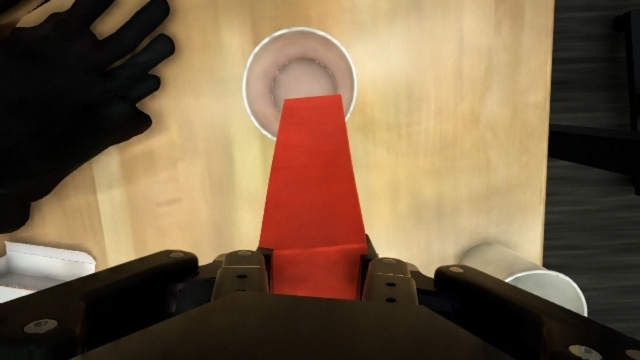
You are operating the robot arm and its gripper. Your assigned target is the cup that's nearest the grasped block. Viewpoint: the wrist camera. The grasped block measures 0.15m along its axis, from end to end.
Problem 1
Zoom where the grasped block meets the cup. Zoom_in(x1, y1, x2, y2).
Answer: zoom_in(160, 0, 480, 320)
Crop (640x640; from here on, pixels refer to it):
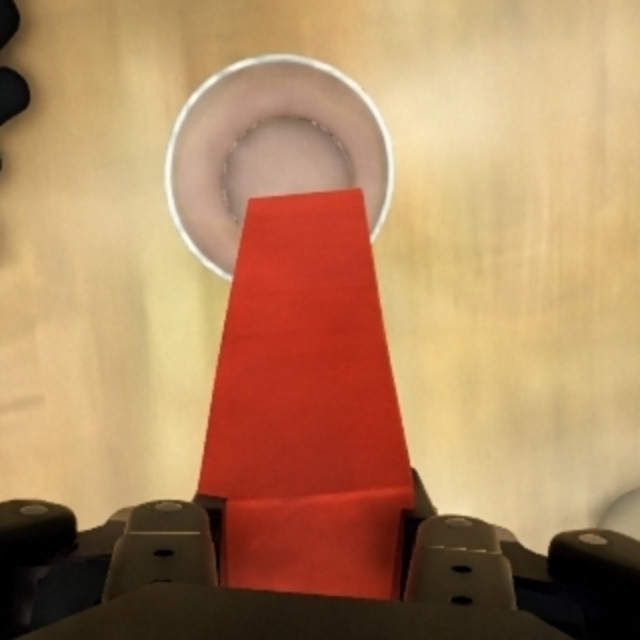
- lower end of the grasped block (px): (310, 243)
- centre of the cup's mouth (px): (279, 176)
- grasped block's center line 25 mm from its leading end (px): (311, 275)
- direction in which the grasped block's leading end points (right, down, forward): [-0.02, -0.51, 0.86]
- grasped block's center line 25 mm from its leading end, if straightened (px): (310, 247)
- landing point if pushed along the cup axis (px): (310, 242)
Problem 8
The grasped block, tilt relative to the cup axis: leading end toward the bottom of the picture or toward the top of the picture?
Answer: up
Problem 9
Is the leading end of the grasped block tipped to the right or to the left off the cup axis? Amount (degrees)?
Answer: 0.7° left
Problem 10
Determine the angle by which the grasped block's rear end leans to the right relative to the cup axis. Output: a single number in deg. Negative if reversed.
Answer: 0.7
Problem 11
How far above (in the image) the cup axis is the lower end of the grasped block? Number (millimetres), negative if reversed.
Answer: -22
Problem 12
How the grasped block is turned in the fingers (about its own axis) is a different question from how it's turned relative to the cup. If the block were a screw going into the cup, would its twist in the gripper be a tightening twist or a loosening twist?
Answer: It would be a loosening twist of 7.9 degrees.
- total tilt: 20.0°
